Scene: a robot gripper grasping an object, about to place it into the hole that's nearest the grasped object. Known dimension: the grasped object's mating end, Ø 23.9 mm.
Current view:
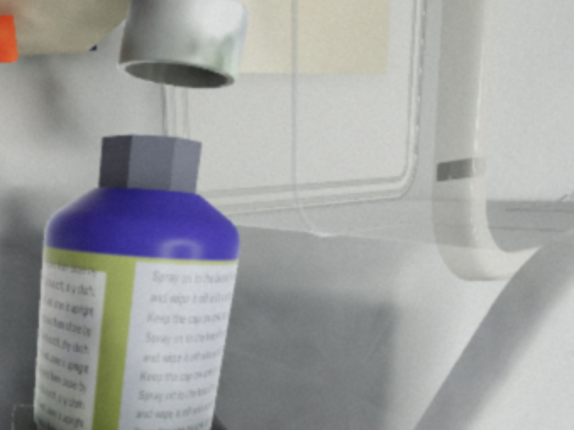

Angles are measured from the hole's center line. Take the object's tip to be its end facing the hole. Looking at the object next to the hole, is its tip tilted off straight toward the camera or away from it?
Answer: Its tip is tilted off away from the camera.
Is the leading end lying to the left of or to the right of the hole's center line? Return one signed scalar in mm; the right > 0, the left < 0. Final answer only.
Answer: -3.1
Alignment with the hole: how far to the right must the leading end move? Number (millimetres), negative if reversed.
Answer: +3.1
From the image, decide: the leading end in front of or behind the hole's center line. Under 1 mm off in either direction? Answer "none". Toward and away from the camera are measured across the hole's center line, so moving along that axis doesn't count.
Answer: In front
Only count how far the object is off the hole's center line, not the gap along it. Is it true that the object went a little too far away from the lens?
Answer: No
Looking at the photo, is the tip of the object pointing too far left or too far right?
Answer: It's pointing too far left.
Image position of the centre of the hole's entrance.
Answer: (175, 75)
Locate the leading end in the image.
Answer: (150, 142)
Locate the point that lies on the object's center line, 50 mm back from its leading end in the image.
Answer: (129, 337)
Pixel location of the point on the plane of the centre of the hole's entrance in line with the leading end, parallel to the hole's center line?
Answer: (165, 61)
